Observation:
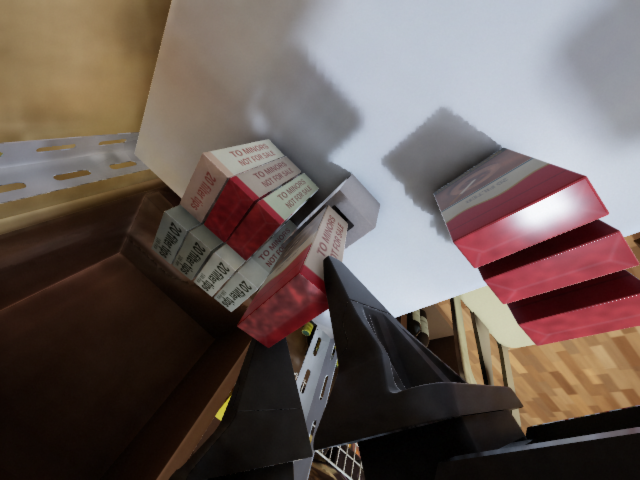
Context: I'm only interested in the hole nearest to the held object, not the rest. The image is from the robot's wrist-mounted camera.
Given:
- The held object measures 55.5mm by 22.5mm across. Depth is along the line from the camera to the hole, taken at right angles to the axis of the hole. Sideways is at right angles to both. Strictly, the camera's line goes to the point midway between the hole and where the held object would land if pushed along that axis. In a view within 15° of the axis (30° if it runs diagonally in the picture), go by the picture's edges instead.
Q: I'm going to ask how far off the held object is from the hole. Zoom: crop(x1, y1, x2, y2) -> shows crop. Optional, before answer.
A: crop(190, 170, 400, 380)
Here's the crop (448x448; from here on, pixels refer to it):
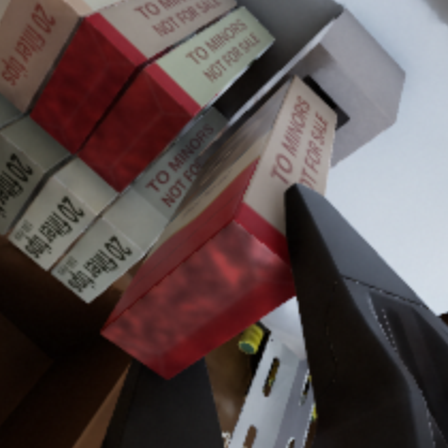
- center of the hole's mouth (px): (281, 137)
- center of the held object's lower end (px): (267, 139)
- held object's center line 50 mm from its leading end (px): (236, 214)
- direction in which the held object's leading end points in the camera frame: [0.17, -0.47, 0.86]
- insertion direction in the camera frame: [0.31, -0.49, 0.81]
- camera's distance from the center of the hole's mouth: 18.5 cm
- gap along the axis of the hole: 6.6 mm
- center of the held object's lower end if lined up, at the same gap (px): (276, 145)
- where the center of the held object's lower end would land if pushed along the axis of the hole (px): (273, 131)
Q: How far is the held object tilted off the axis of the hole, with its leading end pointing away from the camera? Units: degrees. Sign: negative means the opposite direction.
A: 6
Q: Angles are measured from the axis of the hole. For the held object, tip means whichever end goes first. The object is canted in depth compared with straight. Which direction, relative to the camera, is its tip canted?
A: Away from the camera
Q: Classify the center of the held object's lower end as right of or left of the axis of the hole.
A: left
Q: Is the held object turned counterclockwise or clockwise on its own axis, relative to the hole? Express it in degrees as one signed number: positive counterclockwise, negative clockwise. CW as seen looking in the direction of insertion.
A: 1
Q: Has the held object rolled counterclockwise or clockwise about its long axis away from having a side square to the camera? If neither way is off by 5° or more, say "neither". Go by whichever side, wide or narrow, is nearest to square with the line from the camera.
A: clockwise
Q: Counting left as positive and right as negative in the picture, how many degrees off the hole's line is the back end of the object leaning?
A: -6°
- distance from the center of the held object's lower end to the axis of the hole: 4.0 mm
